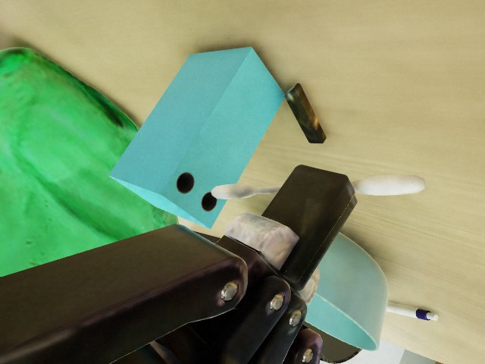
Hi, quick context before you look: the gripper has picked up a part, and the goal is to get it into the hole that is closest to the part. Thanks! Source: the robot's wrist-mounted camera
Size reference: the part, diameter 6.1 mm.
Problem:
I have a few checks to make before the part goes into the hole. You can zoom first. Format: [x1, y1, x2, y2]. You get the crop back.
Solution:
[110, 90, 270, 250]
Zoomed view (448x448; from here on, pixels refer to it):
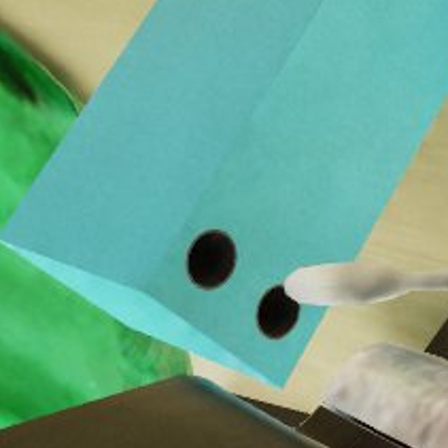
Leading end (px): (288, 286)
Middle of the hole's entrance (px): (211, 259)
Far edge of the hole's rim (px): (233, 266)
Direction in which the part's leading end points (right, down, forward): [-0.80, 0.05, 0.59]
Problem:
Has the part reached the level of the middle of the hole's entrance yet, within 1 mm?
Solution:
No
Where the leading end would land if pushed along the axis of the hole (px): (183, 254)
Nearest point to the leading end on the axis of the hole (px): (317, 291)
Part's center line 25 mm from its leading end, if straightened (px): (407, 322)
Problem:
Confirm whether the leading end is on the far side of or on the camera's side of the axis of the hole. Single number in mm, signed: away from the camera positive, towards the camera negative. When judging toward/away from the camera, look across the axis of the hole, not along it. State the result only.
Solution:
-6.0
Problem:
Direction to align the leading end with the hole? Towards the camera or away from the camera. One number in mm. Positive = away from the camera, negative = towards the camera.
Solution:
6.0
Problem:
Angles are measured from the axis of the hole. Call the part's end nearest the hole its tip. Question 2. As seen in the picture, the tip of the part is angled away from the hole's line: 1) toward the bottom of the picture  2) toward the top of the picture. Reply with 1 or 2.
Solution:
1
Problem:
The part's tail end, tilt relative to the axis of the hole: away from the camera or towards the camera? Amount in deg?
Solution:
Away, 5.9 deg
